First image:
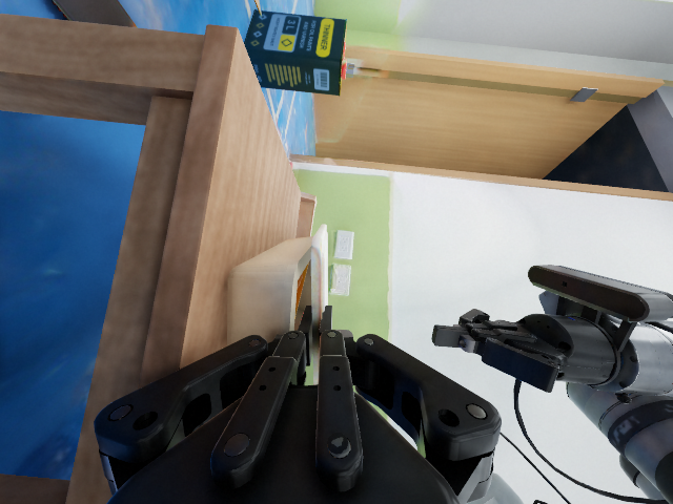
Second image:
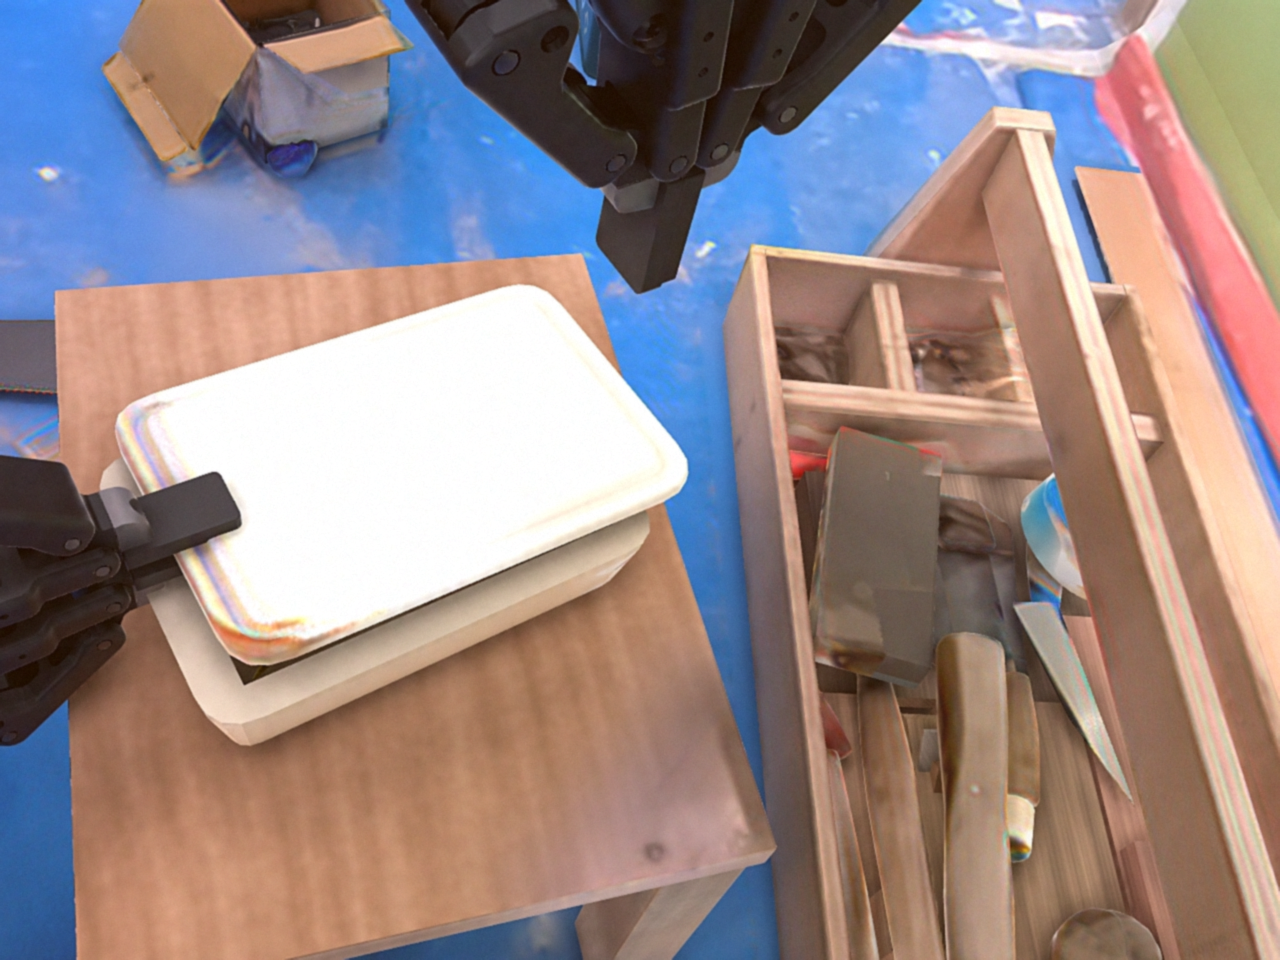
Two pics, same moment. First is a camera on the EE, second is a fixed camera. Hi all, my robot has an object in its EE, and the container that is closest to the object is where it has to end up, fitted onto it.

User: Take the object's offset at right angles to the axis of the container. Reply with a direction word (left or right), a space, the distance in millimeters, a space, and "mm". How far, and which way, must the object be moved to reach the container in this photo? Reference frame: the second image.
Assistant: left 9 mm
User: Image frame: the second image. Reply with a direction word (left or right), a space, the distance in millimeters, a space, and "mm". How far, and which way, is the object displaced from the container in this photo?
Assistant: right 9 mm
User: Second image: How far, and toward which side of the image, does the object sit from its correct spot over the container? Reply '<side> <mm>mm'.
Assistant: right 9mm
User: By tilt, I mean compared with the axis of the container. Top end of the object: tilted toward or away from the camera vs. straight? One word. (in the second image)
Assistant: away
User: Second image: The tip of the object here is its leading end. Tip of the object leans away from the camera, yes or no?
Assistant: No
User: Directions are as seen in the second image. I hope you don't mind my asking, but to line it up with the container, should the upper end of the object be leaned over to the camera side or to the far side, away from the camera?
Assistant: Camera side
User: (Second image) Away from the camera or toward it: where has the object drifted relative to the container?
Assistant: Away from it
